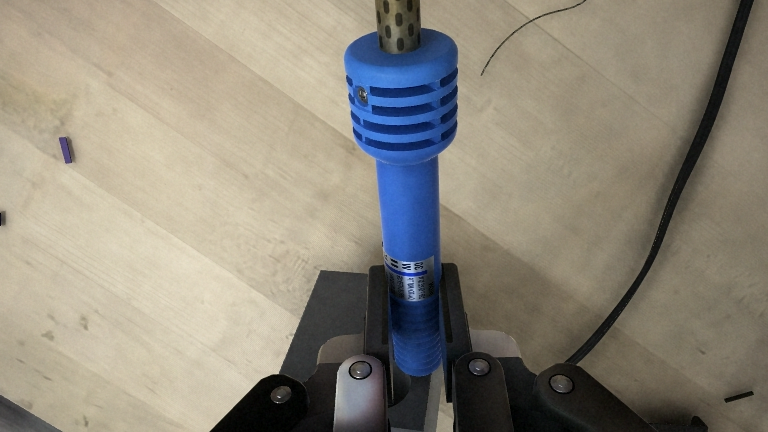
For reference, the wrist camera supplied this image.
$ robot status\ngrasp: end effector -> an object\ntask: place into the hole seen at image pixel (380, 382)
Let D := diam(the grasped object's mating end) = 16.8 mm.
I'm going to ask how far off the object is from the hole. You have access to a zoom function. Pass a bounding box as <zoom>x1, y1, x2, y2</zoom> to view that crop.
<zoom>320, 202, 550, 432</zoom>
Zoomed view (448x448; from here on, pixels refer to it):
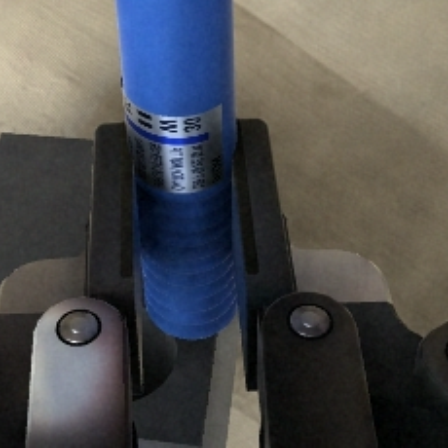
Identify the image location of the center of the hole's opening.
[117, 351]
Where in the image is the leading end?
[192, 301]
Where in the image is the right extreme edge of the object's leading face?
[238, 297]
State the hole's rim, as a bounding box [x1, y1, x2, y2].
[59, 303, 176, 403]
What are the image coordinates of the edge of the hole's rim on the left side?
[58, 356]
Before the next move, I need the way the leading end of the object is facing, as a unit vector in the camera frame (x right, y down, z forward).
[0.08, 0.78, 0.62]
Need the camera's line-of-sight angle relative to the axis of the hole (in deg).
36
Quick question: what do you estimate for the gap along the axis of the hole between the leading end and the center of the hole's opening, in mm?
11.3
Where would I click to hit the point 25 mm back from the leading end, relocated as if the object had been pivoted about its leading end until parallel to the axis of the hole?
[187, 202]
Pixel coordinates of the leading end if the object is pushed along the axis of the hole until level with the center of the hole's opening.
[193, 340]
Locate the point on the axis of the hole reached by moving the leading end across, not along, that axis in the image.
[113, 312]
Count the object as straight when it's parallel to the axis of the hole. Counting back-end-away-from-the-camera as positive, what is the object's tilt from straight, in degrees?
-2 degrees
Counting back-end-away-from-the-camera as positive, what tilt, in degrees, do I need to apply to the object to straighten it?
2 degrees
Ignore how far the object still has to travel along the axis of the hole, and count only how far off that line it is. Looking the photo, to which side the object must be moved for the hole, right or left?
Left
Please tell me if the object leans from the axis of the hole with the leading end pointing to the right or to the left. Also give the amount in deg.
1 deg right
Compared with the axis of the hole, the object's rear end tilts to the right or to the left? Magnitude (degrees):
1 deg left
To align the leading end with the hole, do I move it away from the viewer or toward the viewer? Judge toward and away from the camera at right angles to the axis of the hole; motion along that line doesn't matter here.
toward
